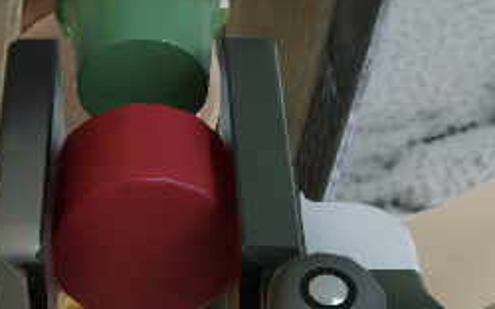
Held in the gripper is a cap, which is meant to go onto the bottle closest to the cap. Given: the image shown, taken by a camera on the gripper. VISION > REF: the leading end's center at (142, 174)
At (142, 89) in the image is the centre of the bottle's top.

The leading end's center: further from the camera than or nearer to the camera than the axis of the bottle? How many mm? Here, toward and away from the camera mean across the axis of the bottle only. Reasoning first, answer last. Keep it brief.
Leading end at (142, 174), bottle at (142, 89)
Gap along the axis ≈ 12.4 mm
Pushed straight on, it lands at (141, 108)
Its miss has a component of 19.0 px further from the camera
Scale that way ≈ 5.49 px/mm
Offset = 19.0 / 5.49 = 3.5 mm
Answer: 3.5 mm further
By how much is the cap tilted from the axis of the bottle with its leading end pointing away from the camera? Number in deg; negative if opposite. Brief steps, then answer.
Leading end at (142, 174)
10 mm back along its center line: (144, 228)
If it were straight, that would be at (143, 234)
The difference has a component of 5.2 px nearer to the camera
At about 5.55 px/mm, that's 5.2 / 5.55 = 0.9 mm
Its rear end leans asin(0.9 / 10) = 5° that way, so its leading end points further from the camera
Answer: 5
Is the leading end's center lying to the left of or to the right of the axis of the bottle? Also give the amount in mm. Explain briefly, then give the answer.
Leading end at (142, 174), bottle at (142, 89)
Gap along the axis ≈ 12.4 mm
Pushed straight on, it lands at (141, 108)
Its miss has a component of 2.1 px to the left
Scale that way ≈ 7.46 px/mm
Offset = 2.1 / 7.46 = 0.3 mm
Answer: 0.3 mm left
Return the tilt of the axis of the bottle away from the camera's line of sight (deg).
42
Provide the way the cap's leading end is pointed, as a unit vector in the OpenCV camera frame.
[0.04, -0.55, 0.84]
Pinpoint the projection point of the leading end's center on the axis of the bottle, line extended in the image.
(144, 155)
